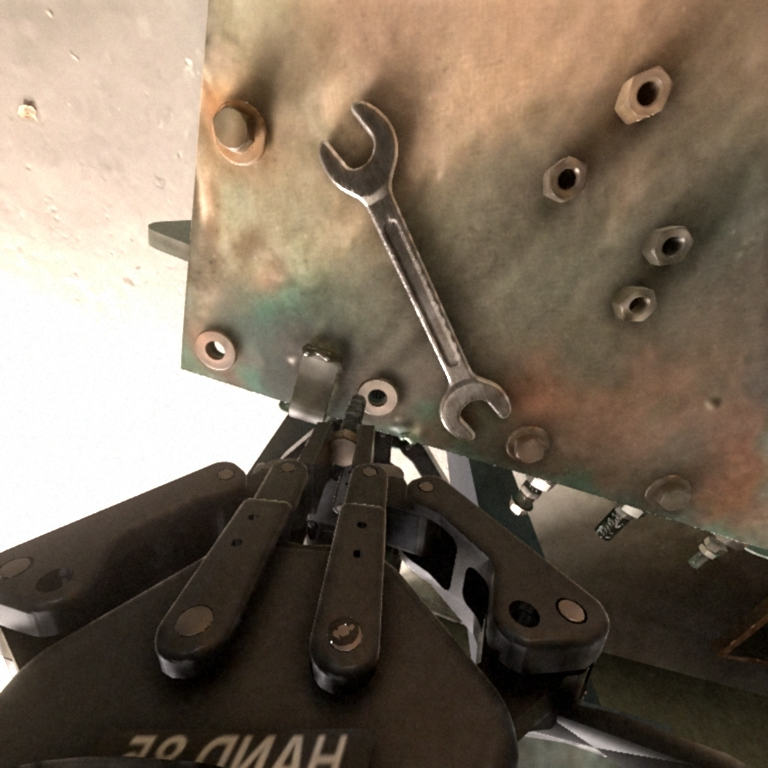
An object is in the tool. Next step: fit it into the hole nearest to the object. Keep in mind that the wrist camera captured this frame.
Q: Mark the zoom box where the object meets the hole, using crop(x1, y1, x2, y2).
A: crop(320, 360, 420, 460)
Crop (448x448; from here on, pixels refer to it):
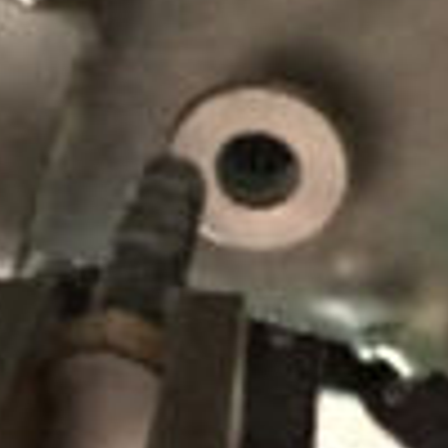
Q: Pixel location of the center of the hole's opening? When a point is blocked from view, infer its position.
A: (257, 170)
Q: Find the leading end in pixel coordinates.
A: (172, 184)
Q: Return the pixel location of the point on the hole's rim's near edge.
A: (269, 132)
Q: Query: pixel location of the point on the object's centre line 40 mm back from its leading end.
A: (115, 375)
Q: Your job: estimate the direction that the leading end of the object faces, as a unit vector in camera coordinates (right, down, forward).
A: [0.08, -0.43, 0.90]
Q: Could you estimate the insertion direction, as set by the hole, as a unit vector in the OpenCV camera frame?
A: [0.09, -0.41, 0.91]
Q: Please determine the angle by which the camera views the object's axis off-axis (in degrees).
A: 29.3°
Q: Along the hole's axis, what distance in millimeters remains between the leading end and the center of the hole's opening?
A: 7.0 mm
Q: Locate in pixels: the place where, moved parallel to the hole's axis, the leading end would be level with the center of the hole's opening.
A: (180, 159)
